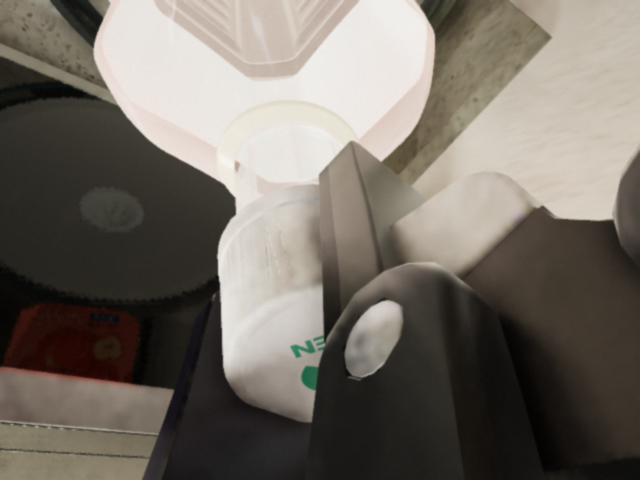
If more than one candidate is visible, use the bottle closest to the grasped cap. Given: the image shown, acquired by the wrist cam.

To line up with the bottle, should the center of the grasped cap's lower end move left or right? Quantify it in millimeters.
Right, 0.1 mm

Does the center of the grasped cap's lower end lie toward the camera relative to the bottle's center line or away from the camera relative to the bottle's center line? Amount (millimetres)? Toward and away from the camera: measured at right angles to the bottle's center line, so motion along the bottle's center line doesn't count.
Toward, 1.7 mm

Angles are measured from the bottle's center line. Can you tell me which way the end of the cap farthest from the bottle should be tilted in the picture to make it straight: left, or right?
Left

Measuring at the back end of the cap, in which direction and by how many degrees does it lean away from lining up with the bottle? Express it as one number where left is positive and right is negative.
-2°

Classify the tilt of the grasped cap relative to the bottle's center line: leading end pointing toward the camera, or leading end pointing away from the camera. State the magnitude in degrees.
Away, 9°
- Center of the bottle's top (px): [303, 230]
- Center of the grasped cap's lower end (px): [308, 258]
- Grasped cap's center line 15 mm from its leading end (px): [321, 322]
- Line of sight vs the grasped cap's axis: 40°
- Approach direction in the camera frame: [-0.14, -0.72, 0.68]

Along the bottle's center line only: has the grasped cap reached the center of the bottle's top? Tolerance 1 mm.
No
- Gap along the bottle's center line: 8.7 mm
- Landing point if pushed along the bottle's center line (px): [302, 224]
